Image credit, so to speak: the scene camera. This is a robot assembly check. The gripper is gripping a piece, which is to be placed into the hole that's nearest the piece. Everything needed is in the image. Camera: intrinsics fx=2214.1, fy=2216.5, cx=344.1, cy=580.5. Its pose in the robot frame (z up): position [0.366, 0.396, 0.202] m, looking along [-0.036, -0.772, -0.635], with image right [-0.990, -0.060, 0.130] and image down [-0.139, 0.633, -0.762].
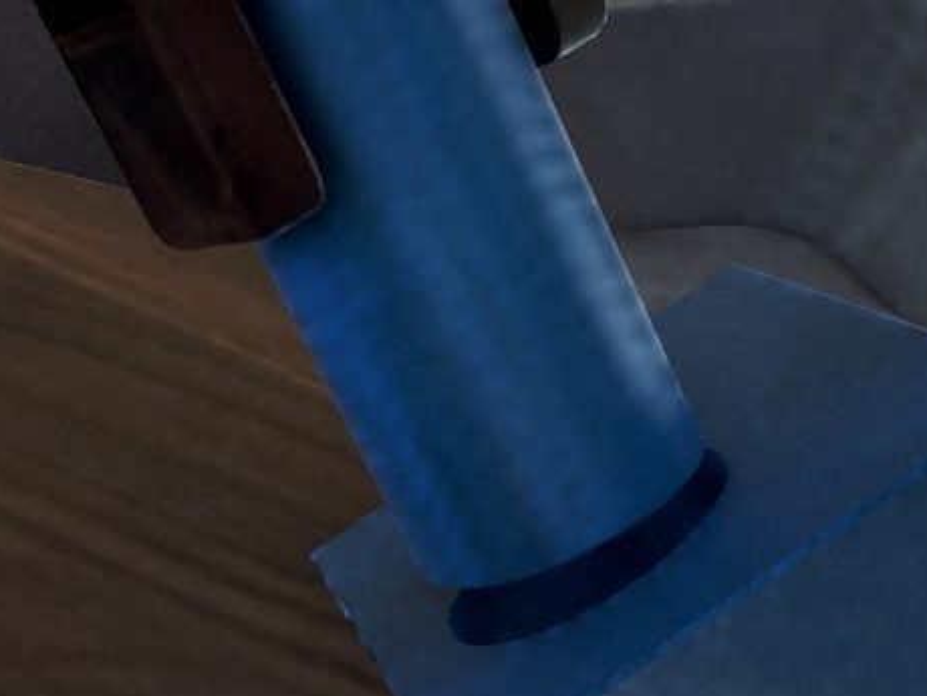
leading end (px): (561, 507)
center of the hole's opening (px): (585, 543)
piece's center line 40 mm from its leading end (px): (378, 123)
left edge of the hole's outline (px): (449, 631)
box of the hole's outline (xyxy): [448, 447, 727, 645]
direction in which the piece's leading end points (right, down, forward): [0.44, 0.84, 0.31]
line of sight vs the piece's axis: 71°
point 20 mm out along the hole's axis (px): (474, 373)
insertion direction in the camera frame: [0.55, 0.79, 0.29]
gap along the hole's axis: 5 mm
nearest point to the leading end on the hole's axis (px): (560, 505)
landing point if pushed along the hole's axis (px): (586, 545)
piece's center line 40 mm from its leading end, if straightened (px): (330, 151)
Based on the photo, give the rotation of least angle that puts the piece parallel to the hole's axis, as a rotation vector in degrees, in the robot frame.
[0, 7, 2]
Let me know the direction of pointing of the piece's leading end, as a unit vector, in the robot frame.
[-0.56, 0.27, -0.78]
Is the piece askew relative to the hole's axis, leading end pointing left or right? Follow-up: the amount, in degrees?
left, 7°
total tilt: 7°
